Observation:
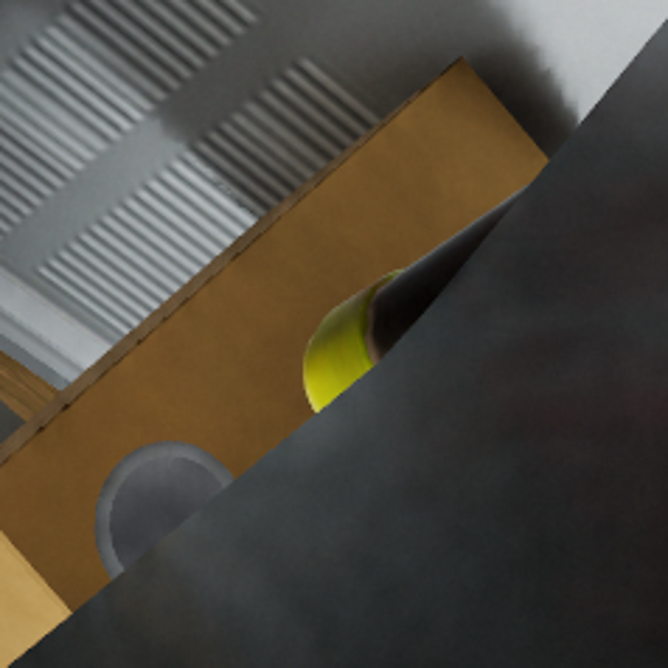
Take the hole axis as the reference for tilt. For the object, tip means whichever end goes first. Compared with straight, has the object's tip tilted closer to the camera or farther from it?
Farther from the camera.
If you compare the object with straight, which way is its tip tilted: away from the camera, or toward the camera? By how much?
Away from the camera, 9 degrees
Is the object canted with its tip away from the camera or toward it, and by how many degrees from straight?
Tip away from the camera, 9°
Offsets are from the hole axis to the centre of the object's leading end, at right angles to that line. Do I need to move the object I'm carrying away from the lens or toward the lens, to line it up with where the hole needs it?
I need to move it toward the lens.
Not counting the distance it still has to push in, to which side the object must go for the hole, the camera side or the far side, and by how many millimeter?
To the camera side, 2 mm.
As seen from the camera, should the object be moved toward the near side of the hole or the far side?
near
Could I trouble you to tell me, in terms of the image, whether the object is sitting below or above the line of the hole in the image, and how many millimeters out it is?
Above, 2 mm
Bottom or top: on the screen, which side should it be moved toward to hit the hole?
bottom
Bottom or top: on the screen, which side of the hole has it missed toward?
top
